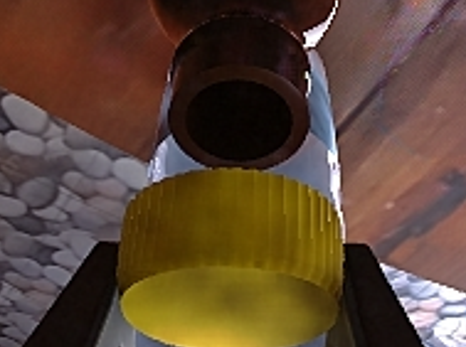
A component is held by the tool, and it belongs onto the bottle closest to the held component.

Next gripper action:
Tilt the component's tail end 10 deg towards the camera, pivoting on its leading end. Shift the component 2 mm away from the camera. Then slide it straight on.
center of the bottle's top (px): (238, 122)
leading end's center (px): (232, 230)
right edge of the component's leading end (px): (340, 231)
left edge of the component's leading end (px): (124, 223)
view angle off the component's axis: 59 deg
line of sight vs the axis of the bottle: 40 deg
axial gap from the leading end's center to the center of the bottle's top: 27 mm
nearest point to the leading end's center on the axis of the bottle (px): (233, 239)
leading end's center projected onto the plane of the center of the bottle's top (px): (237, 113)
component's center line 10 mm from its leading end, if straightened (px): (229, 283)
